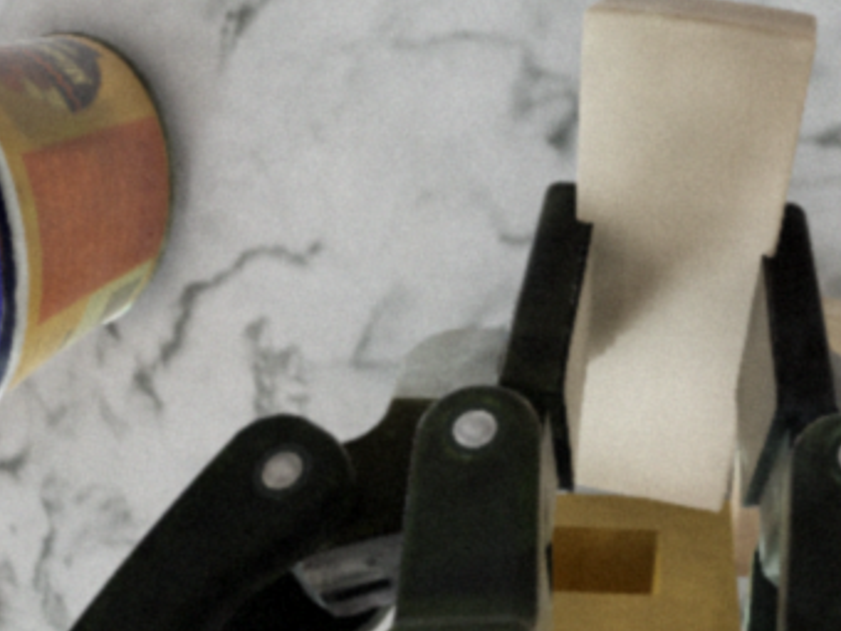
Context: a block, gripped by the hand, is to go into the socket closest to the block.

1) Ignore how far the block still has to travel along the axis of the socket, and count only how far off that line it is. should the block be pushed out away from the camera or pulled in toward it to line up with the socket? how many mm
pulled in toward the camera, 1 mm
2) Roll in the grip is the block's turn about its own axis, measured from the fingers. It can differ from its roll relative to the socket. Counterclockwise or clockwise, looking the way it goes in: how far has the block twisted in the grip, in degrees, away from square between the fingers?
clockwise, 10 degrees
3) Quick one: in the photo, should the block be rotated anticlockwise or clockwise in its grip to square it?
It should be rotated anticlockwise in its grip.
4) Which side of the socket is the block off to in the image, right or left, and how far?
Right, 10 mm
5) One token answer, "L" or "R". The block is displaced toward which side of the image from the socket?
R
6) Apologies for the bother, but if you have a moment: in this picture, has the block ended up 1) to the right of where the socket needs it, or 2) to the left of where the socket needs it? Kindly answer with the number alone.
1
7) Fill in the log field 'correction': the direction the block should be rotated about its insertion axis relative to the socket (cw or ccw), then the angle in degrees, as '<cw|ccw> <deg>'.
ccw 11
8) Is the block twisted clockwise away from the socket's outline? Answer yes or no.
Yes
